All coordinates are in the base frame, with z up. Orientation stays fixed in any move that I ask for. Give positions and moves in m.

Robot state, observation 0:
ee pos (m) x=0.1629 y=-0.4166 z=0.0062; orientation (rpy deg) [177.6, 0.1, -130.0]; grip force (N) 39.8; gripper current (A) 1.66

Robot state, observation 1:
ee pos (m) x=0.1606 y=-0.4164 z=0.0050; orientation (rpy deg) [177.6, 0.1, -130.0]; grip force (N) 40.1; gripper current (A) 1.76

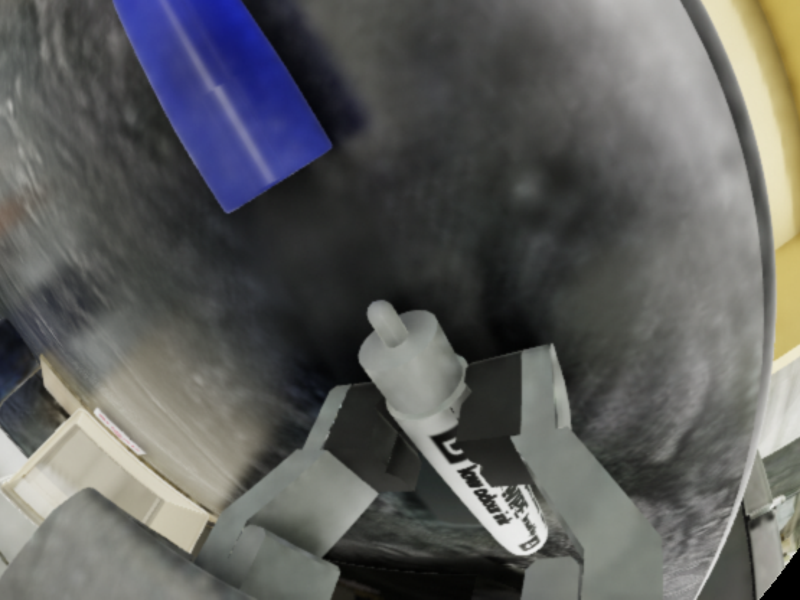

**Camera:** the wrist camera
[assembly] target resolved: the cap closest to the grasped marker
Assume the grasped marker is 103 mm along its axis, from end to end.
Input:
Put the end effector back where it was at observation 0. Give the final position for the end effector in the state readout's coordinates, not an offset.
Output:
x=0.1629 y=-0.4166 z=0.0062
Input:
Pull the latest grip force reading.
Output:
40.1 N
